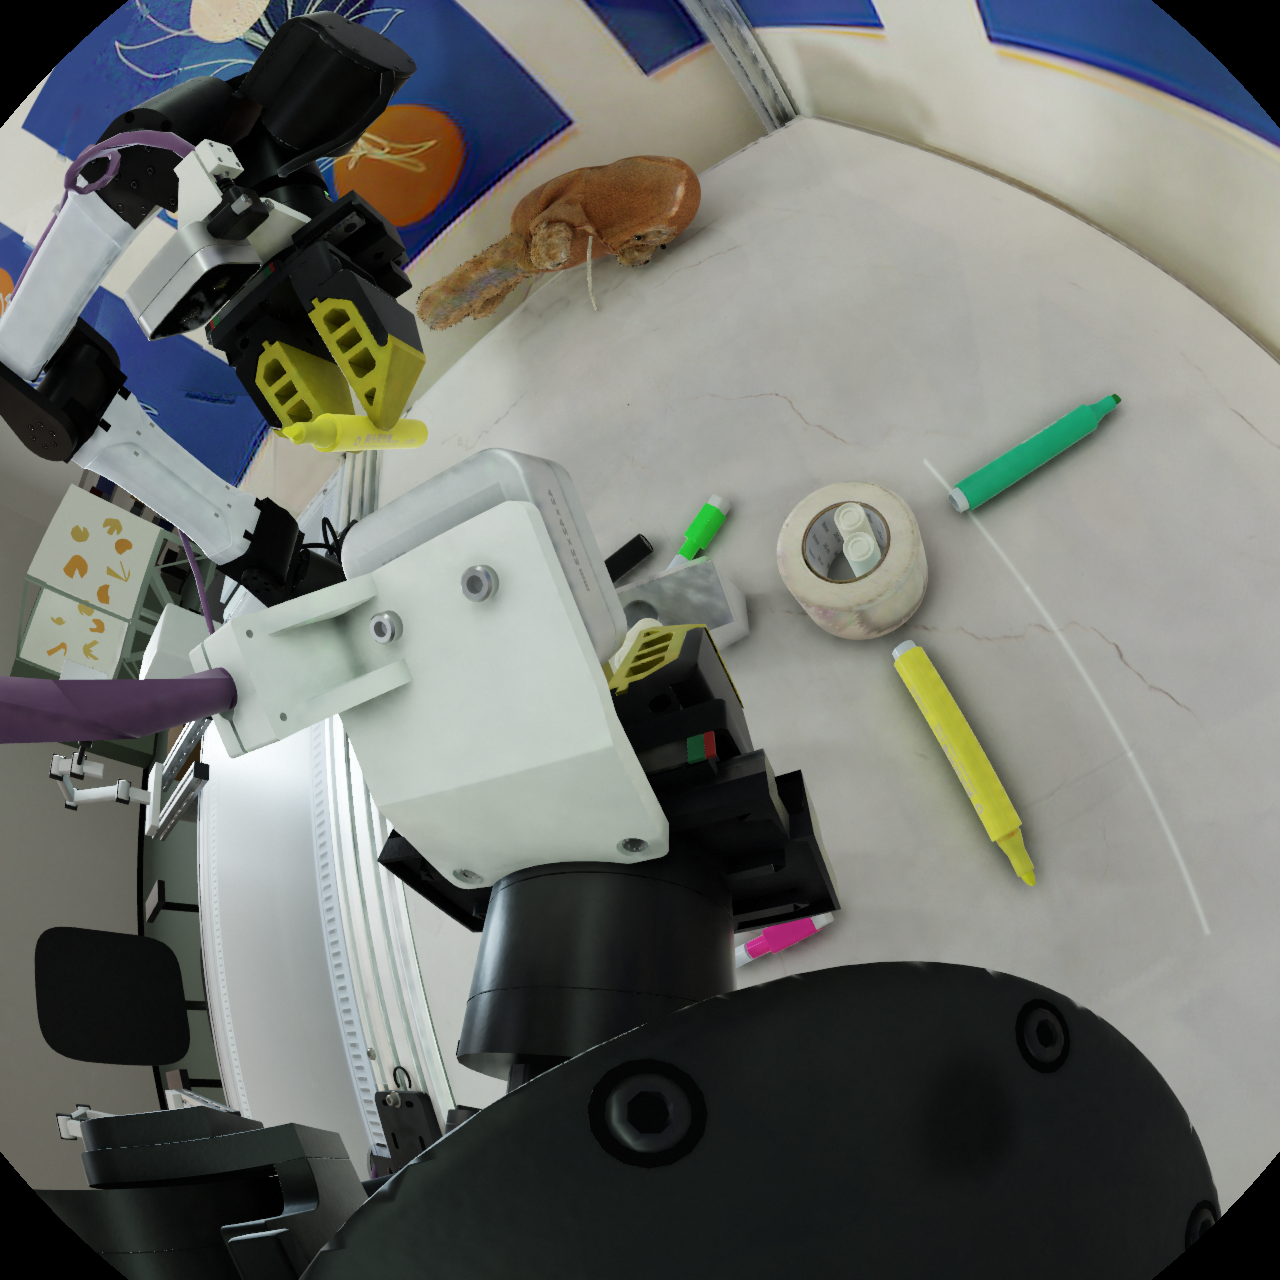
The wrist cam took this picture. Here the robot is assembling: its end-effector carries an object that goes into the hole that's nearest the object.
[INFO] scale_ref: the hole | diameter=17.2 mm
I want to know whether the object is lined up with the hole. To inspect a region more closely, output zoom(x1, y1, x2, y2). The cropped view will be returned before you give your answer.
zoom(590, 530, 710, 650)
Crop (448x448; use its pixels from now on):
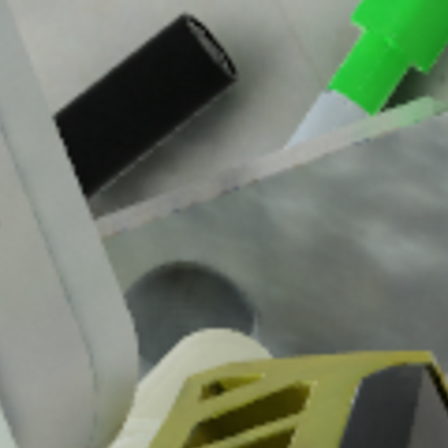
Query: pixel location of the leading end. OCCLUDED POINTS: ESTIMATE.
(221,394)
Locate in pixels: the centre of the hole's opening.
(184,336)
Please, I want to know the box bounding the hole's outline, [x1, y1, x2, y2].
[110, 261, 259, 408]
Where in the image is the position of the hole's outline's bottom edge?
(184,410)
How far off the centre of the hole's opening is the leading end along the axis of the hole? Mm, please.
Unclear when looking along the axis: probably 0 to 24 mm. A side view would settle it.
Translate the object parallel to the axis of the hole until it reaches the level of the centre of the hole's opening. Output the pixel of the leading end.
(221,383)
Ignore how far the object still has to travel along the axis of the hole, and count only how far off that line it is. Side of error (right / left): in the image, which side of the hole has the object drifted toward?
Right
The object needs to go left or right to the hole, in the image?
Left
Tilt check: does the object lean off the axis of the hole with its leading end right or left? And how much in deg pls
Unclear from this view: probably between 28.0° left and 17.0° right. I'd look again from closer, or from another side.
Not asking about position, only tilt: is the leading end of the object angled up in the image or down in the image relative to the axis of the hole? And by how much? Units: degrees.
Hard to tell from this view: probably between 43.0° up and 2.0° down. A closer look or another angle would help.
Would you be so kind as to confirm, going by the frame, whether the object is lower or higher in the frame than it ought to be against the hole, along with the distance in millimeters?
Lower, 5 mm
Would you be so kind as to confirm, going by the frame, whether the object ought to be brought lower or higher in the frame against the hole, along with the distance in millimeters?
Higher, 5 mm
